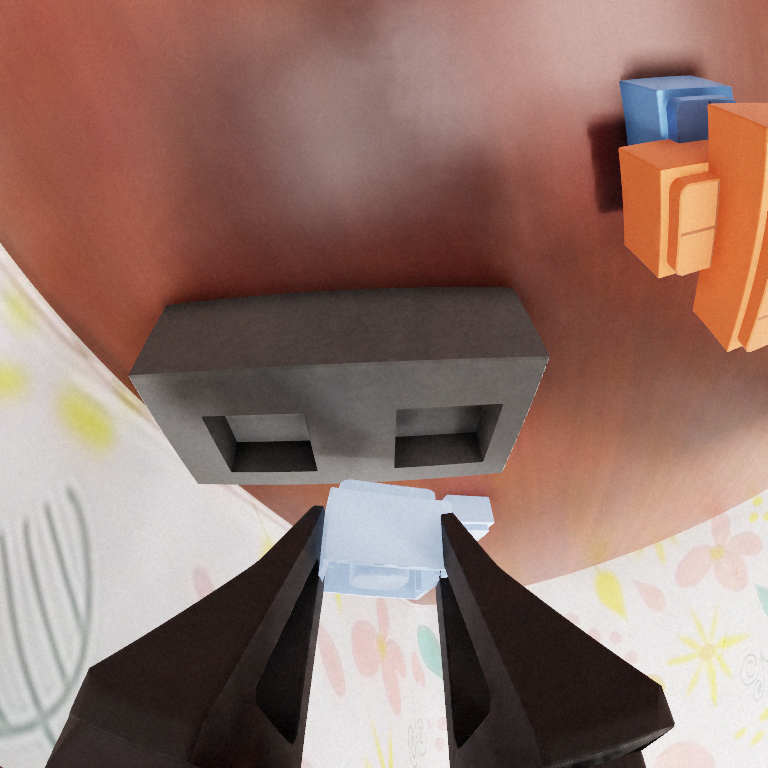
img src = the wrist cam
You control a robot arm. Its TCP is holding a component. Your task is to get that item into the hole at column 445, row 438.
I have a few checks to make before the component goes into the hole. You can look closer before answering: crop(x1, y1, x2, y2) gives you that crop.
crop(150, 250, 550, 650)
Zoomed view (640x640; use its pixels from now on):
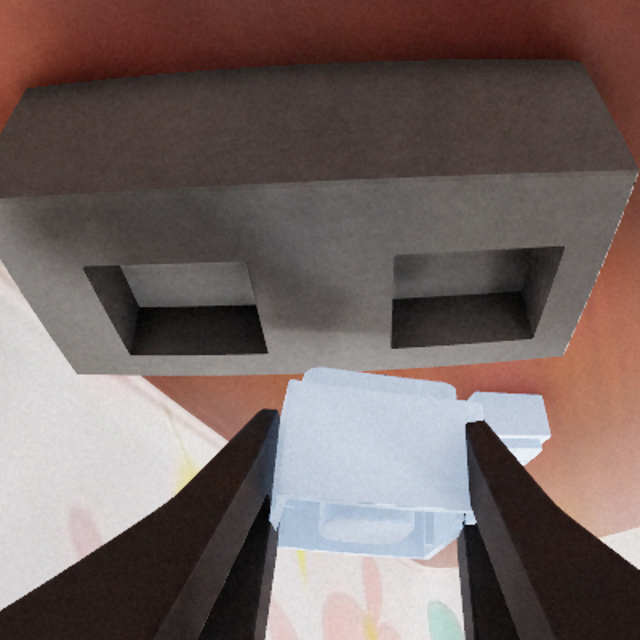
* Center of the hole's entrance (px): (472, 302)
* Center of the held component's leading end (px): (368, 408)
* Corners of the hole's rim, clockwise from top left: (394, 254), (565, 245), (533, 338), (390, 349)
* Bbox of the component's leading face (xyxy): [288, 362, 461, 443]
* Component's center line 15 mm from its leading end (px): (366, 484)
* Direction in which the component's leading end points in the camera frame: [0.02, -0.71, 0.71]
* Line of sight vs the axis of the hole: 55.4°
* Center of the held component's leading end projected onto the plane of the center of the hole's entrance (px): (361, 299)
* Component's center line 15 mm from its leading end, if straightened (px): (373, 484)
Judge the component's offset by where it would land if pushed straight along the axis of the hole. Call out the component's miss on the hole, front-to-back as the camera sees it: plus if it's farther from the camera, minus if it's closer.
-6 mm
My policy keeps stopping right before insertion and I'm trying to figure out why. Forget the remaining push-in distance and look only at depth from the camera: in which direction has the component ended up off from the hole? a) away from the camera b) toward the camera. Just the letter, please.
b
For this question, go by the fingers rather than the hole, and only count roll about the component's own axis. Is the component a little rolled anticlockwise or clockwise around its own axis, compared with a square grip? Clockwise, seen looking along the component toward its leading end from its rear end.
Clockwise
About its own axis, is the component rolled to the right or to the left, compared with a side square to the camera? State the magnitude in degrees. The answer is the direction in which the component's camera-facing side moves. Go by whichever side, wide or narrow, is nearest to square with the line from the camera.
11.8° right
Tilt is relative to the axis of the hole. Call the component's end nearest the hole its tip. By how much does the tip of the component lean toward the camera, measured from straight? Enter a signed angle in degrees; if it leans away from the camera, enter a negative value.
-1.6°
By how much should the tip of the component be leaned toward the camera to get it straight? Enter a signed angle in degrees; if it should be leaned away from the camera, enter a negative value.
1.6°
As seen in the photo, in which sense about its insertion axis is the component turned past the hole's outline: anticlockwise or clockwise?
clockwise
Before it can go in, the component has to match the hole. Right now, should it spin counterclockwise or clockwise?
counterclockwise
